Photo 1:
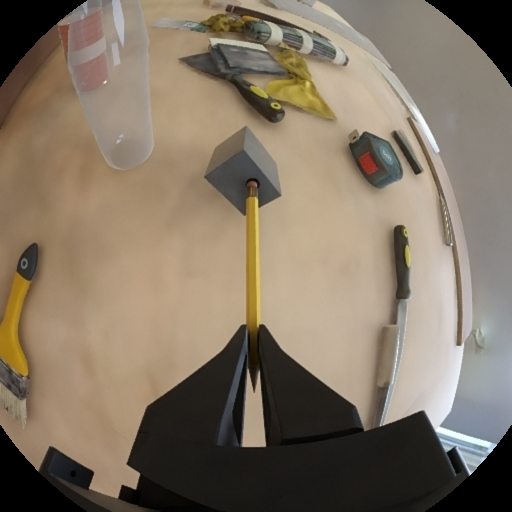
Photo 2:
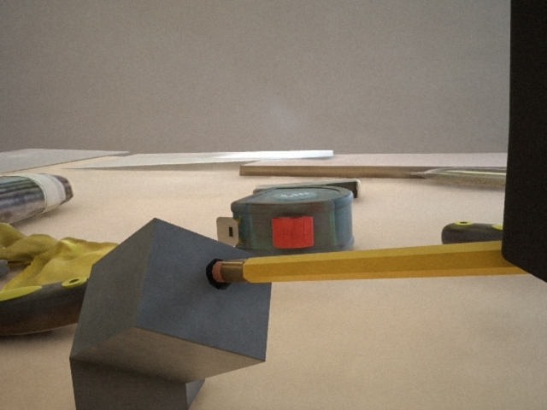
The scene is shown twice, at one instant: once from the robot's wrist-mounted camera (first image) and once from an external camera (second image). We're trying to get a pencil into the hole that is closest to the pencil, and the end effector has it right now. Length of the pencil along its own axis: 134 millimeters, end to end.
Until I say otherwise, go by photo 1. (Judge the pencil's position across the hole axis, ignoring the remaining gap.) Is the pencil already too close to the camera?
Yes
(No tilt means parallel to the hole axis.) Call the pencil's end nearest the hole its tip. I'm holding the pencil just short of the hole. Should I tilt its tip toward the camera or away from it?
Away from the camera.
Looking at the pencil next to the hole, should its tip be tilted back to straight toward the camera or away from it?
Its tip should be tilted back away from the camera.
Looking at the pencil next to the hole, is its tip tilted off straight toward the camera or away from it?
Its tip is tilted off toward the camera.
